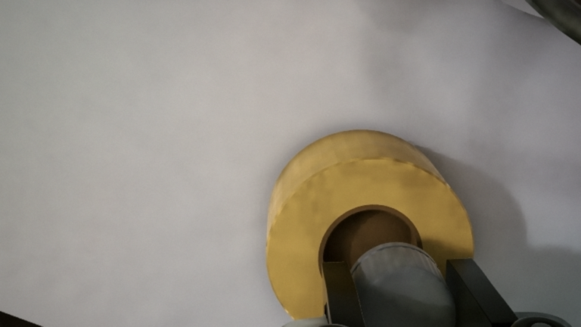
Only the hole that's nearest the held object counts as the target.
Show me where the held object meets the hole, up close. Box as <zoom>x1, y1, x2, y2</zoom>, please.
<zoom>270, 77, 520, 327</zoom>
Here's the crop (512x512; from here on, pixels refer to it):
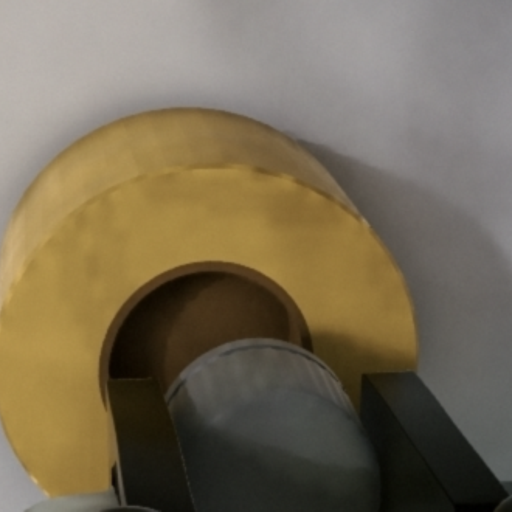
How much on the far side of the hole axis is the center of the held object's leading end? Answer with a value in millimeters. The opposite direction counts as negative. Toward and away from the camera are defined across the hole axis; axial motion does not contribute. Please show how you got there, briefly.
Leading end at (253, 440), hole at (206, 369)
Gap along the axis ≈ 15.2 mm
Pushed straight in, it lands at (235, 389)
Its miss has a component of 27.5 px to the far side
Scale that way ≈ 6.2 px/mm
Offset = 27.5 / 6.2 = 4.4 mm
Answer: 4.4
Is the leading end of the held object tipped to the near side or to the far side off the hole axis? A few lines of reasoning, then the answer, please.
If it were straight, the held object would be seen about 31° from end-on
It's seen about 27° from end-on
Its rear end leans 31 - 27 = 4° to the near side, so its leading end points to the far side
Answer: far side
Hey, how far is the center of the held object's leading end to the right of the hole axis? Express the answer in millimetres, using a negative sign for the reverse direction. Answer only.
3.1
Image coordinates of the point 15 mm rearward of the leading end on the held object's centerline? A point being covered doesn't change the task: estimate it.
(273, 494)
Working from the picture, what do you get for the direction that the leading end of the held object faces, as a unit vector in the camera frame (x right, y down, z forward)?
[0.00, -0.24, 0.97]
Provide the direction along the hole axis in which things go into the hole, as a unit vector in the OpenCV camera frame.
[-0.02, -0.30, 0.95]
